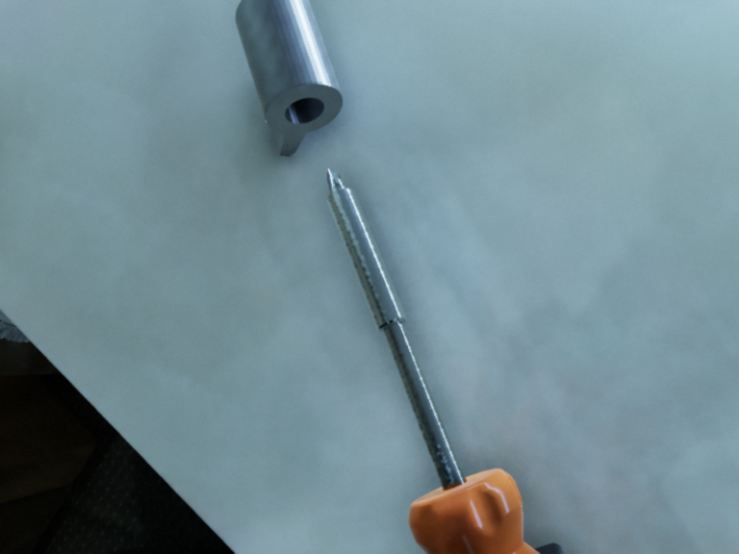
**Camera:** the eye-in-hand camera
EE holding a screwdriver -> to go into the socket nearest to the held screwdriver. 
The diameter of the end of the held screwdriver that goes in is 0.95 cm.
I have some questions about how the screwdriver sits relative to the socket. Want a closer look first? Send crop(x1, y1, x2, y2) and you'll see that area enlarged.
crop(200, 70, 460, 330)
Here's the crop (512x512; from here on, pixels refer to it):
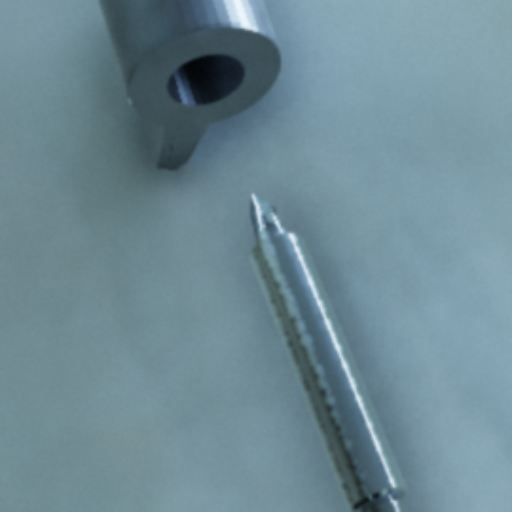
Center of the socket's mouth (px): (206, 80)
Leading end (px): (254, 194)
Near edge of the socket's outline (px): (198, 57)
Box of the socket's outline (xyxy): [167, 54, 244, 105]
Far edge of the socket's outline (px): (213, 102)
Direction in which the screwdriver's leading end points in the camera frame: [-0.34, -0.87, 0.34]
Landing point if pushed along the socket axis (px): (215, 76)
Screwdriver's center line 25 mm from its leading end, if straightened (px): (298, 328)

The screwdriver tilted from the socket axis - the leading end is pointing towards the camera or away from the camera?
Away

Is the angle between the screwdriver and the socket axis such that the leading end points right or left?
Left

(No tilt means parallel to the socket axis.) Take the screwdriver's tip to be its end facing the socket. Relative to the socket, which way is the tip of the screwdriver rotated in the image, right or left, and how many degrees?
Left, 3 degrees
